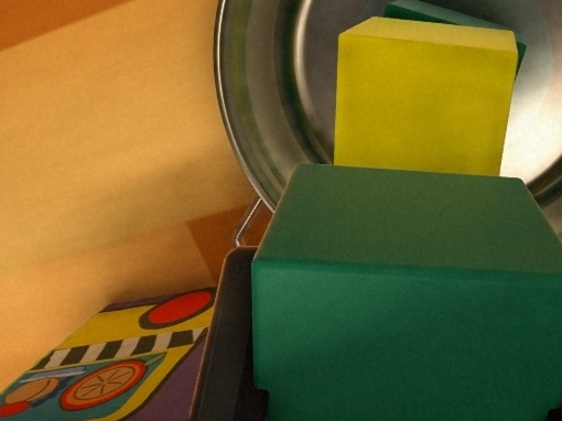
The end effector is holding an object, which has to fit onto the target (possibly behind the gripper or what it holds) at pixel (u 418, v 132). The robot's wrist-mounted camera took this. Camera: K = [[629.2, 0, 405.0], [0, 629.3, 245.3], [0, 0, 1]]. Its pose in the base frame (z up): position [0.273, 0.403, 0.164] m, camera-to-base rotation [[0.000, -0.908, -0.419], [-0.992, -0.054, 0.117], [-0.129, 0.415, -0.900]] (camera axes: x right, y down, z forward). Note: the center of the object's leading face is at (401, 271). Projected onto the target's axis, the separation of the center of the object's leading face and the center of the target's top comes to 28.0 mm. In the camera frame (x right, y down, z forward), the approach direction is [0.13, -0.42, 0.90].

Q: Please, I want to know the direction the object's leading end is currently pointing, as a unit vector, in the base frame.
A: [-0.02, 0.16, -0.99]
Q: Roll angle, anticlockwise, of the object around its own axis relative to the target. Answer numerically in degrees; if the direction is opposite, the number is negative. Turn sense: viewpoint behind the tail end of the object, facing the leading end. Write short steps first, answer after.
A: Across its leading end, its midline runs from (293, 265) to (506, 277)
Matched to the target, that would run from (293, 264) to (506, 278)
So it's rolled about 0°
Final answer: 0
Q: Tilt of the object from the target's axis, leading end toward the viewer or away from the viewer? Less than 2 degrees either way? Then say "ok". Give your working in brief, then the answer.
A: Leading end at (401, 271)
20 mm back along its center line: (405, 353)
If it were straight, that would be at (376, 355)
The difference has a component of 10.1 px toward the viewer
At about 7.7 px/mm, that's 10.1 / 7.7 = 1.3 mm
Its tail end leans asin(1.3 / 20) = 4° that way, so its leading end points away from the viewer
Final answer: away
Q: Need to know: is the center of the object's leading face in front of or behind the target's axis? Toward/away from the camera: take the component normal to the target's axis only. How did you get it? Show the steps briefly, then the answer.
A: Leading end at (401, 271), target at (418, 132)
Gap along the axis ≈ 28.0 mm
Pushed straight on, it lands at (422, 199)
Its miss has a component of 62.3 px away from the viewer
Scale that way ≈ 5.55 px/mm
Offset = 62.3 / 5.55 = 11.2 mm
Final answer: behind
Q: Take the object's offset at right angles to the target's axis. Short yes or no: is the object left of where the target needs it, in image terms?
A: No
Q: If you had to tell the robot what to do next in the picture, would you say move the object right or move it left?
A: I'd say move it left.
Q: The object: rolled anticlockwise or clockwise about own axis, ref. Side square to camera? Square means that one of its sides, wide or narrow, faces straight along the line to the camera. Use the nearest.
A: clockwise
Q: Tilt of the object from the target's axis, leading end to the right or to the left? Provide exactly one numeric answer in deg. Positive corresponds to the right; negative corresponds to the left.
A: -8
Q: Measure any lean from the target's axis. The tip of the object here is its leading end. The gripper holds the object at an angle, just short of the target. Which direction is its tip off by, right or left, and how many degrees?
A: Left, 8 degrees
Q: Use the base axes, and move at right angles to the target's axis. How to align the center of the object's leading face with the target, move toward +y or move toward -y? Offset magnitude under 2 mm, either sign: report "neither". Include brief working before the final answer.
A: Move to the right ≈ -4.5 mm, along [-0.31, -0.95, 0.00]
Move away from the viewer ≈ -11.2 mm, along [-0.95, 0.31, 0.00]
y: -4.5 × -0.95 + -11.2 × 0.31 = 0.8 mm
Final answer: neither
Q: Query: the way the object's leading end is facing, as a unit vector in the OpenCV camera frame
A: [-0.03, -0.40, 0.91]
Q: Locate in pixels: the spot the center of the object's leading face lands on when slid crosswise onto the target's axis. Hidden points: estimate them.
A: (394, 187)
